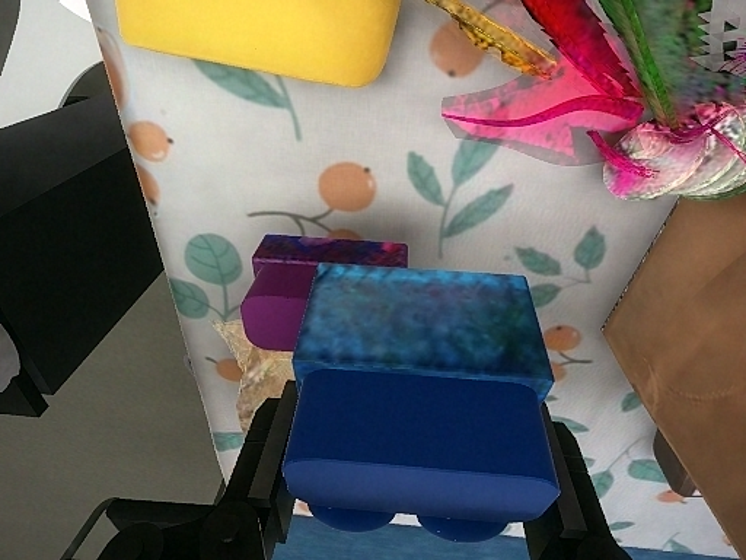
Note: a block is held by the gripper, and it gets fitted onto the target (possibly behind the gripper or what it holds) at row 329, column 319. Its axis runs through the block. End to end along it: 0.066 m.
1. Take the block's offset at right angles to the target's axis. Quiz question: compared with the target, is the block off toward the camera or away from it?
Toward it
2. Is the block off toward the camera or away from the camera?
toward the camera
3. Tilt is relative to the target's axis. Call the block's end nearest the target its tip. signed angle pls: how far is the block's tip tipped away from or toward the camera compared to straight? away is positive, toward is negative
-8°
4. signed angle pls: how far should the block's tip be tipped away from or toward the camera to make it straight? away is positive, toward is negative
+8°
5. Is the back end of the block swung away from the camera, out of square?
Yes
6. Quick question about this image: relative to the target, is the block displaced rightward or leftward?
It's displaced rightward.
